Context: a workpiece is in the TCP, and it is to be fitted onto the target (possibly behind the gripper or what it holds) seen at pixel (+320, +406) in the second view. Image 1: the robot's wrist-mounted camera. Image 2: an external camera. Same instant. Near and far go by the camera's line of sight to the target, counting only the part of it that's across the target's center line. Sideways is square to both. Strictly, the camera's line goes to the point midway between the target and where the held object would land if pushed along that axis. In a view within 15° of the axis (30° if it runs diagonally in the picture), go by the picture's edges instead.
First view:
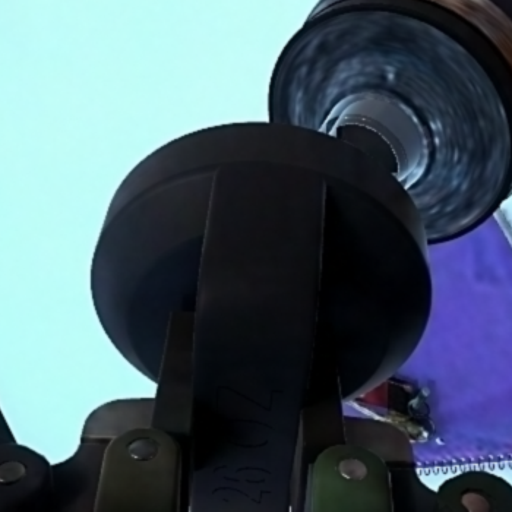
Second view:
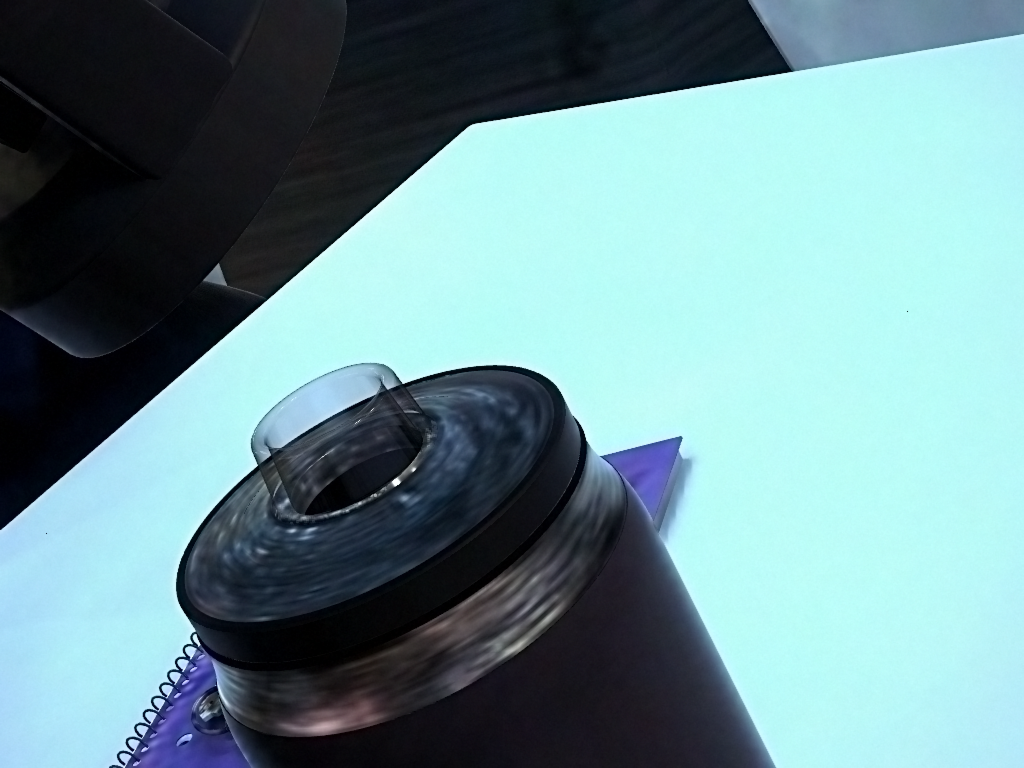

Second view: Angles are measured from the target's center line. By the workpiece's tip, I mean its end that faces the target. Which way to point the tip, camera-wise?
Toward the camera.

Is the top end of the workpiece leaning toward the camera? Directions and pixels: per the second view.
Yes
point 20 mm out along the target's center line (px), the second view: (266, 310)
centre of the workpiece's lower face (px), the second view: (197, 161)

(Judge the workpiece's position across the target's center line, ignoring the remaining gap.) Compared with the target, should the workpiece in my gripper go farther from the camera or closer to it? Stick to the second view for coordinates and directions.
It should go closer to the camera.

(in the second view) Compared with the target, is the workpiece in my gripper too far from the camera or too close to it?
It's too far from the camera.
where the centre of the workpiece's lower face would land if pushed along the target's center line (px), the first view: (348, 164)
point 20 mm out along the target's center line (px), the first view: (326, 199)
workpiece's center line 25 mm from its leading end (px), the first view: (255, 336)
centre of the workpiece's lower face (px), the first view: (263, 259)
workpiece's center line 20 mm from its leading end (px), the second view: (97, 92)

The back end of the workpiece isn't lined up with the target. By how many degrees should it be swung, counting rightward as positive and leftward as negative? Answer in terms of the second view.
+25°

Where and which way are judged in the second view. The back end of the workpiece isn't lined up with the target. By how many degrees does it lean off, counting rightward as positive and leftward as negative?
-25°
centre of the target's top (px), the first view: (358, 162)
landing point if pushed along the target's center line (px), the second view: (329, 395)
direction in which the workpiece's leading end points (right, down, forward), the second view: [0.72, 0.50, 0.49]
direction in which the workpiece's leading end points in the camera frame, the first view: [0.07, -0.62, 0.78]

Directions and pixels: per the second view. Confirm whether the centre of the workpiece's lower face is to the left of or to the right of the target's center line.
right

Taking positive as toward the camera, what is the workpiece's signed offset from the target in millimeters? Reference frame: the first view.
-2.8 mm

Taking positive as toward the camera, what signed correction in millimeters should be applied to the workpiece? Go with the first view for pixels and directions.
+2.8 mm

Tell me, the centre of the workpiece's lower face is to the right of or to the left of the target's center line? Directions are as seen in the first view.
left

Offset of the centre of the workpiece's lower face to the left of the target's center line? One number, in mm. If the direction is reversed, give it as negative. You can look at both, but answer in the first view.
1.7
